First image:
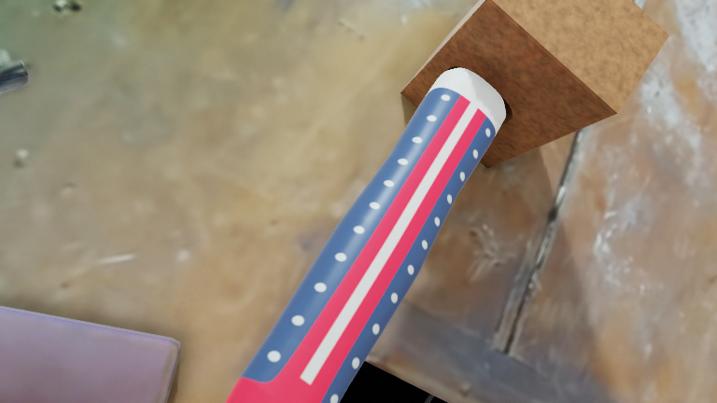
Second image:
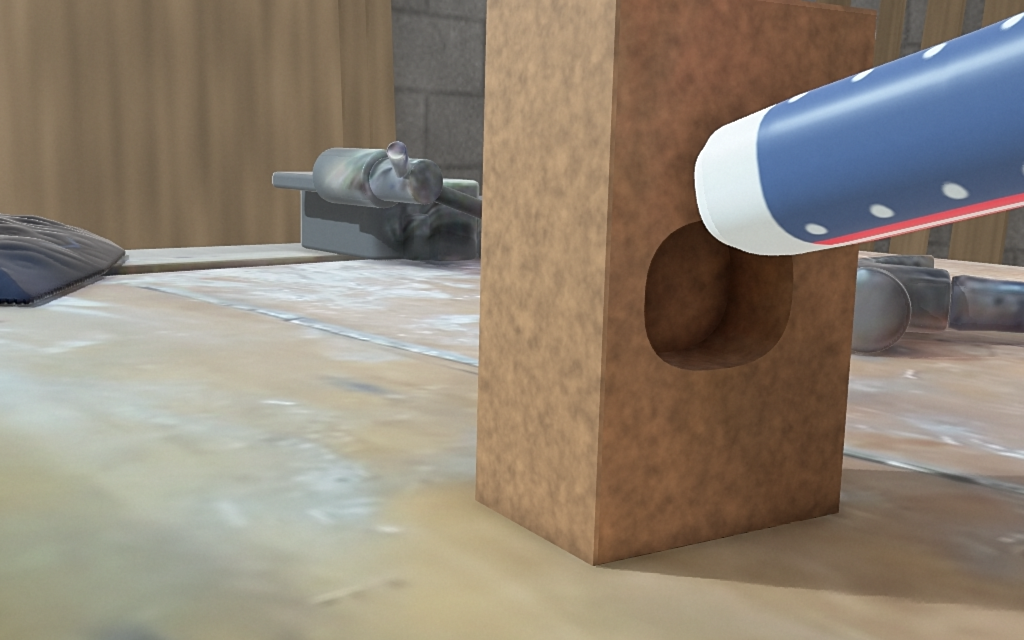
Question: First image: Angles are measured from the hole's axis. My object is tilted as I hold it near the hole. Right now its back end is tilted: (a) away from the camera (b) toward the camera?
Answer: b

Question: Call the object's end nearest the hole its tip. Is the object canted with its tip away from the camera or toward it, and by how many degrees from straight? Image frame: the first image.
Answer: Tip away from the camera, 15°

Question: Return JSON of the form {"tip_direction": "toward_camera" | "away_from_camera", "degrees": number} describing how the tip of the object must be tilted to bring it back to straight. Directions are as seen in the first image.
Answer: {"tip_direction": "toward_camera", "degrees": 15}

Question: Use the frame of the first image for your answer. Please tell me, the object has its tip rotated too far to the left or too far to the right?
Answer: Too far to the left.

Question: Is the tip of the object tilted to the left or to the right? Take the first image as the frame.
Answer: The tip is tilted to the left.

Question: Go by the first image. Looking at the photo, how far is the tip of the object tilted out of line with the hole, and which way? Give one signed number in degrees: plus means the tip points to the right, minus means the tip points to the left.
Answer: -4°

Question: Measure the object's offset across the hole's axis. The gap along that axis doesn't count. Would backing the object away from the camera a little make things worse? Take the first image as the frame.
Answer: No
